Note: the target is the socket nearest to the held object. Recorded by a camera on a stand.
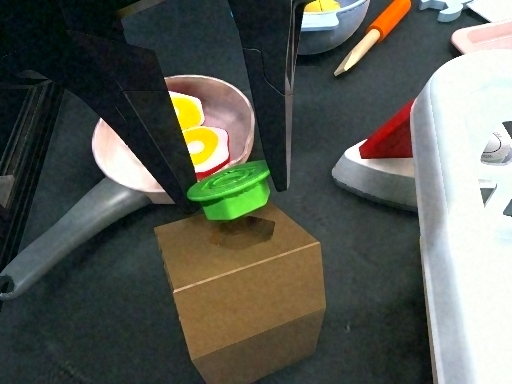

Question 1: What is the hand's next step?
Tilt the held object's rear end 10 degrees right and 6 degrees toward the camera, pivoting on its leading end. Move the held object 1.6 mm away from the camera. Then push it straight in.
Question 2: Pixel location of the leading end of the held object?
x=239, y=205
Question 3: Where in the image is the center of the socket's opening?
x=242, y=231
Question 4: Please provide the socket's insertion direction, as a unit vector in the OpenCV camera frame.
[0.14, 0.92, 0.37]
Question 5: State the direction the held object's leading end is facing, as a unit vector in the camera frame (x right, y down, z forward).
[0.32, 0.91, 0.28]
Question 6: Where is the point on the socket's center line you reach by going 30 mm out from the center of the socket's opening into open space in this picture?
x=230, y=161
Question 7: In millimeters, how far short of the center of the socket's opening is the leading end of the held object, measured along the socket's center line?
12.2 mm
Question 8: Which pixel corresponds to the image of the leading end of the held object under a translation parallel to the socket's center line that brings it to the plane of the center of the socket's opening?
x=244, y=233
